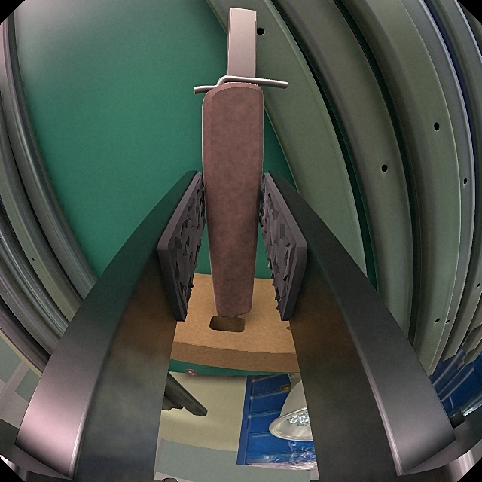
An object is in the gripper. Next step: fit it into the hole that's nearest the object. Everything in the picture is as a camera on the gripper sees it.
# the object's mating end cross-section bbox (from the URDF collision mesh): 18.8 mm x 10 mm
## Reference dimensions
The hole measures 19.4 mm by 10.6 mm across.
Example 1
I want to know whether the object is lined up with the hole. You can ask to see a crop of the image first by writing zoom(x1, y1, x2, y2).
zoom(160, 190, 330, 360)
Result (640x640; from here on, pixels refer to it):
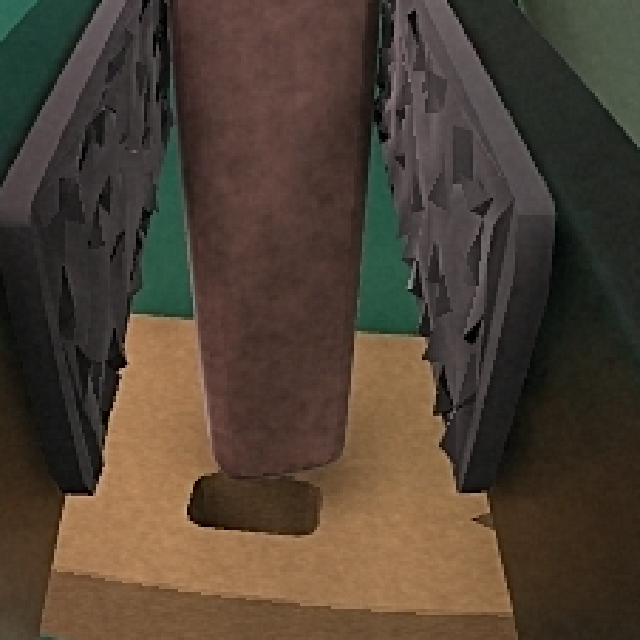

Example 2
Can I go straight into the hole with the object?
Not yet. Roll the object 20° clockwise, as seen from its rear end. Shift the object 3.4 mm to the left. Then slide it straight in.

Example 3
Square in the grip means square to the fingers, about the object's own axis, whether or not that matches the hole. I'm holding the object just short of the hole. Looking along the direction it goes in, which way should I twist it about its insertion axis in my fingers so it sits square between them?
Clockwise

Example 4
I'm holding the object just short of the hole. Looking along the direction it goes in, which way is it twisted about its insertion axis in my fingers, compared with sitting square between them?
Counterclockwise
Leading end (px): (277, 458)
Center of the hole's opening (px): (255, 504)
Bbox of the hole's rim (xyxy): [186, 473, 323, 536]
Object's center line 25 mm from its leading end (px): (276, 313)
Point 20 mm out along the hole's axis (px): (250, 406)
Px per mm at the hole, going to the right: 6.8
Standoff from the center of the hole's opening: 9.6 mm
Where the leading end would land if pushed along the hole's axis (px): (278, 502)
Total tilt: 2°
